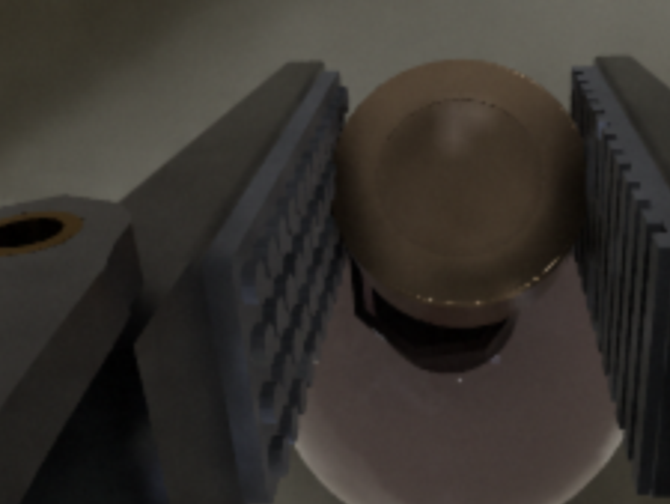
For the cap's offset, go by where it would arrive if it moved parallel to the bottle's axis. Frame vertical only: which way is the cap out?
Toward the top
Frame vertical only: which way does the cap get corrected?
Toward the bottom
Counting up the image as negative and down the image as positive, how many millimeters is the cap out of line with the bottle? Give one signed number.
-7 mm
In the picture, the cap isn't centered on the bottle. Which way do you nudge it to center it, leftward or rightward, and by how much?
Leftward, 3 mm
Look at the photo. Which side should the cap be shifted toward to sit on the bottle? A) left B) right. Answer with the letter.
A
